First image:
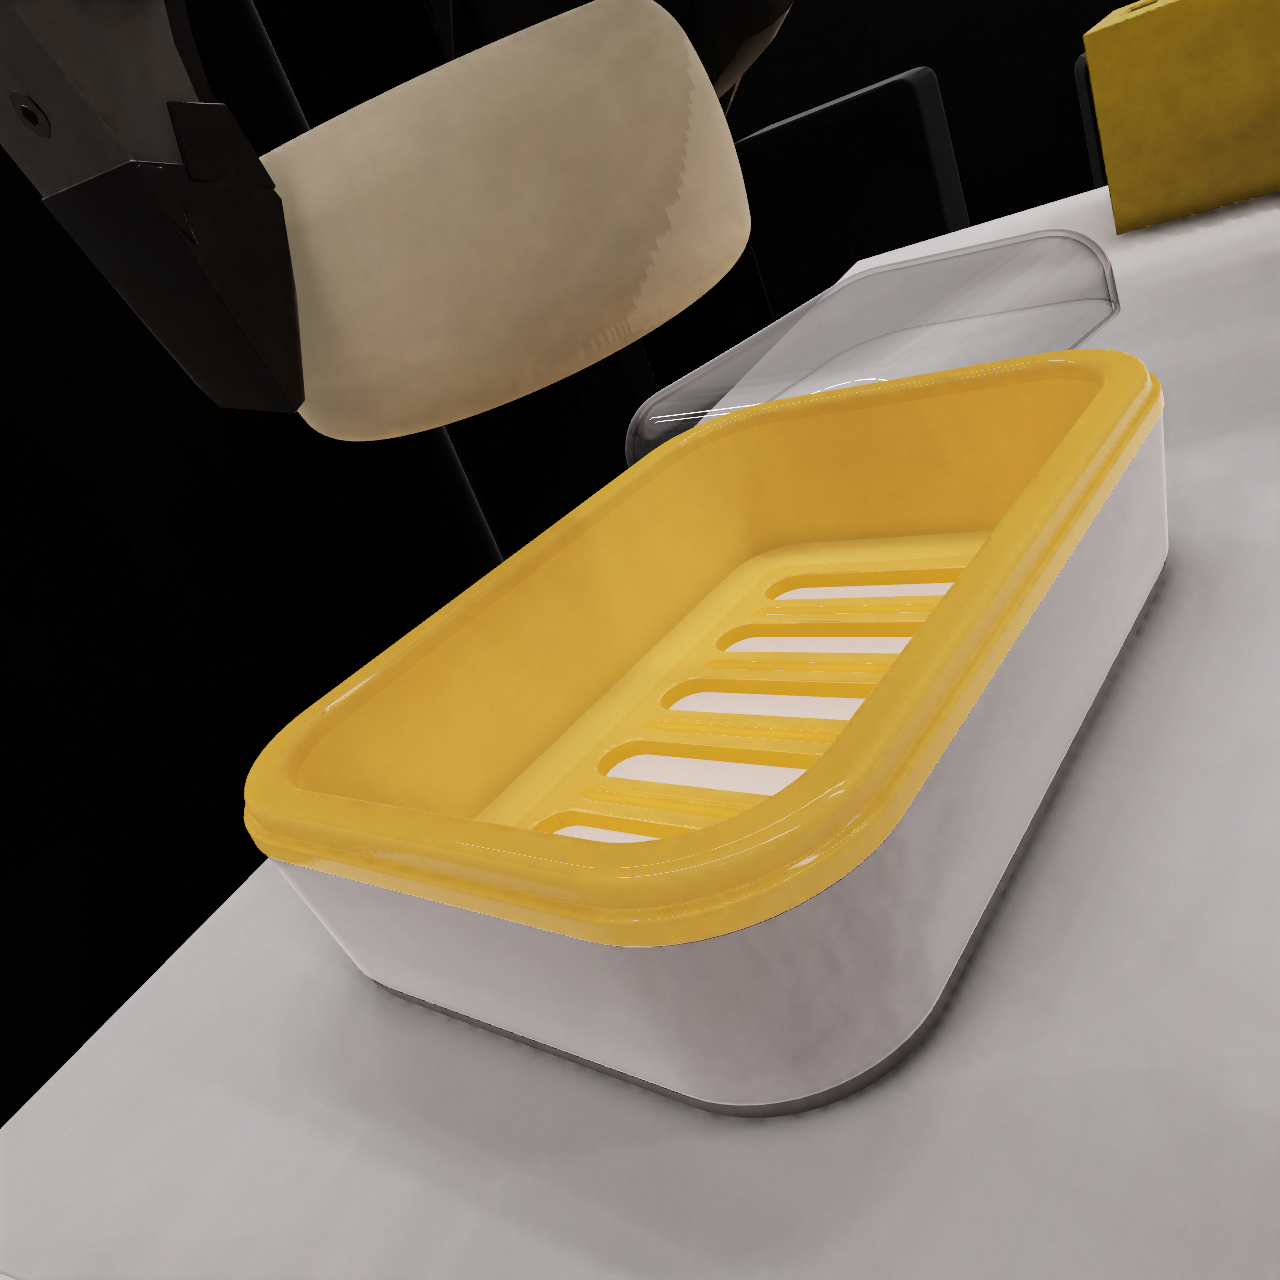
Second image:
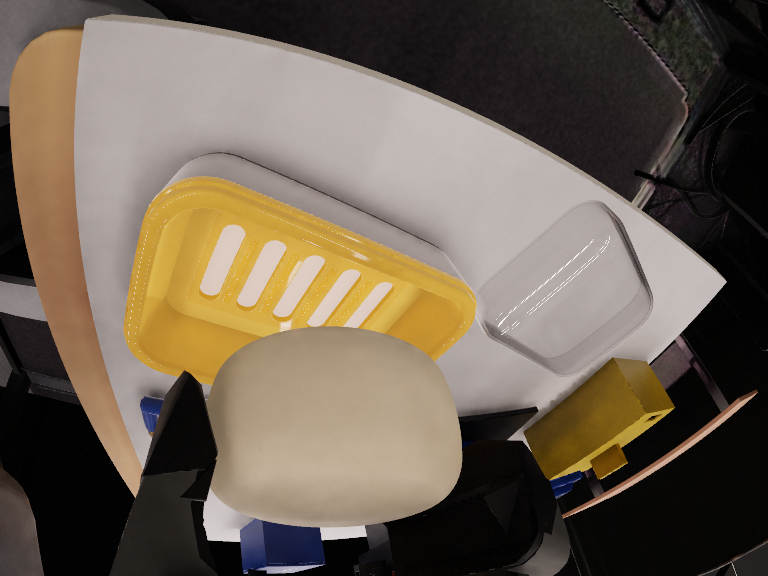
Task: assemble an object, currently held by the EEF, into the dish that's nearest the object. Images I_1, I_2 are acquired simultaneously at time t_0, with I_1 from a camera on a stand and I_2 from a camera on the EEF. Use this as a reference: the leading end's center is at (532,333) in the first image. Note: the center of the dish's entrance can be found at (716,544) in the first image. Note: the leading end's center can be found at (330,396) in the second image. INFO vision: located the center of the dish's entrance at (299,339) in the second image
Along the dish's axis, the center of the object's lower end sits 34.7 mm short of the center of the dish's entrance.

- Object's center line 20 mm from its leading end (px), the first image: (468,189)
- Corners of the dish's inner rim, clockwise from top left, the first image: (232,776), (707,417), (1134,343), (738,863)
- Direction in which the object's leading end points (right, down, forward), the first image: [0.37, 0.80, 0.48]
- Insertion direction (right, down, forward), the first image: [0.35, 0.85, 0.40]
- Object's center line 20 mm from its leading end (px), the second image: (332,460)
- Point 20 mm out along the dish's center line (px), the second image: (302,384)
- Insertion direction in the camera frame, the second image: [-0.20, -0.68, 0.70]
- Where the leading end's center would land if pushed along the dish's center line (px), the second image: (319,309)
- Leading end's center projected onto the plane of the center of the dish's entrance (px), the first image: (621,553)
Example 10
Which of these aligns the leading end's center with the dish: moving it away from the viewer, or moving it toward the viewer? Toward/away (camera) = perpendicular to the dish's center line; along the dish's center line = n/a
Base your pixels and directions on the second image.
Away
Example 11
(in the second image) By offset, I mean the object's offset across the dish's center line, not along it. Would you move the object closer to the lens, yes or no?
No
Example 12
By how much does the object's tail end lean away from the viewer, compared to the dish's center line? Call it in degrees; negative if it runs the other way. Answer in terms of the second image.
-1
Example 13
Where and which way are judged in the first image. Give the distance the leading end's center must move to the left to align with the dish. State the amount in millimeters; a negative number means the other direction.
-13.4
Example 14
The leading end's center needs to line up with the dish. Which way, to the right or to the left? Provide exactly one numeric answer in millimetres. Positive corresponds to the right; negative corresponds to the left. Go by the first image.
13.4
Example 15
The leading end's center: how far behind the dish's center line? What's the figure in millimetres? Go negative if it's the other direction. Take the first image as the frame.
11.5
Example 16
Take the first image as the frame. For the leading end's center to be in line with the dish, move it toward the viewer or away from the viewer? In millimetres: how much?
11.5 mm toward
